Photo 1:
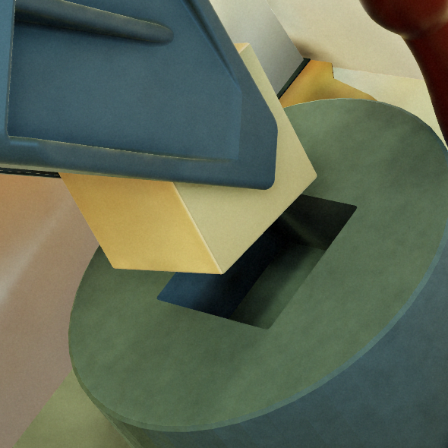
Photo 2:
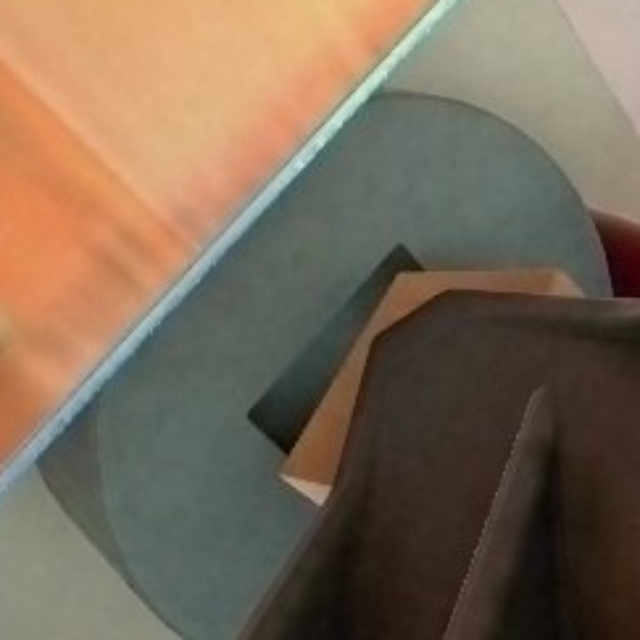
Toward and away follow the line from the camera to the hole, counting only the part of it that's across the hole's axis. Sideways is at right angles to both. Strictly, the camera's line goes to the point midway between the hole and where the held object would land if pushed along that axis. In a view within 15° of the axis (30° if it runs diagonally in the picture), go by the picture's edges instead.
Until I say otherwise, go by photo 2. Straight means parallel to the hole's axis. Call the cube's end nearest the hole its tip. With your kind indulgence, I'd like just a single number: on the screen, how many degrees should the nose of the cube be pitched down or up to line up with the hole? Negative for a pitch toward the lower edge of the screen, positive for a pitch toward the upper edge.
+12.4°

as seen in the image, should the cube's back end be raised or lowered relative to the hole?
it should be lowered.

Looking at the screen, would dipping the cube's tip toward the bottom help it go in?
No

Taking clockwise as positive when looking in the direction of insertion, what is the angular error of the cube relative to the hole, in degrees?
-5.0°

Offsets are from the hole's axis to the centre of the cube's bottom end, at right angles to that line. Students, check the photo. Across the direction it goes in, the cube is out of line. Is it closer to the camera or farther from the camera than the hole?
Closer

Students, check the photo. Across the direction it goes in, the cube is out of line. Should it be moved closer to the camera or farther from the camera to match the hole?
Farther

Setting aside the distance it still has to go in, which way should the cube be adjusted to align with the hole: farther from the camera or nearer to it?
Farther

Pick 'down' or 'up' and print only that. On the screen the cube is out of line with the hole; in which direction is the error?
down
